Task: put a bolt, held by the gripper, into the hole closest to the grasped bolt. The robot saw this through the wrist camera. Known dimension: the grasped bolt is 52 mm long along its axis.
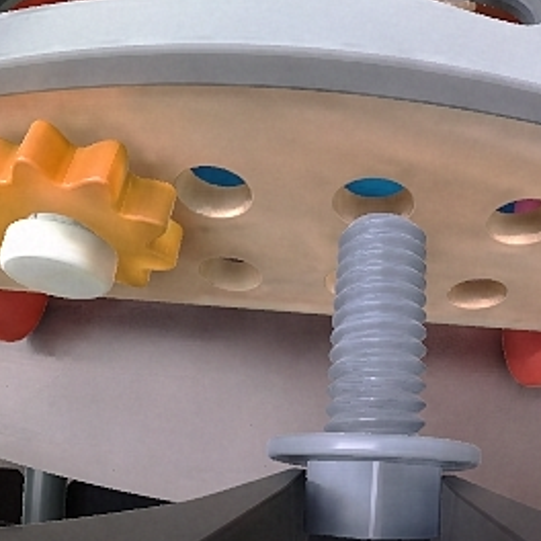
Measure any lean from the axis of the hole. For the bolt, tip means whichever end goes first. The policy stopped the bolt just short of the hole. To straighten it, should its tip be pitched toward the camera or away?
Its tip should be pitched away from the camera.
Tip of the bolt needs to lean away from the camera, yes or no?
Yes
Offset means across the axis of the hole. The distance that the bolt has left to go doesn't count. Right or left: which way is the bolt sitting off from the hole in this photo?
right
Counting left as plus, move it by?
2.4 mm
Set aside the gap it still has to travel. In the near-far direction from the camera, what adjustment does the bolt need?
Move it farther from the camera.
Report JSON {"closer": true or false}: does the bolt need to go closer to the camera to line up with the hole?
{"closer": false}
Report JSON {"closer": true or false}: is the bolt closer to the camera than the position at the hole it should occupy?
{"closer": true}
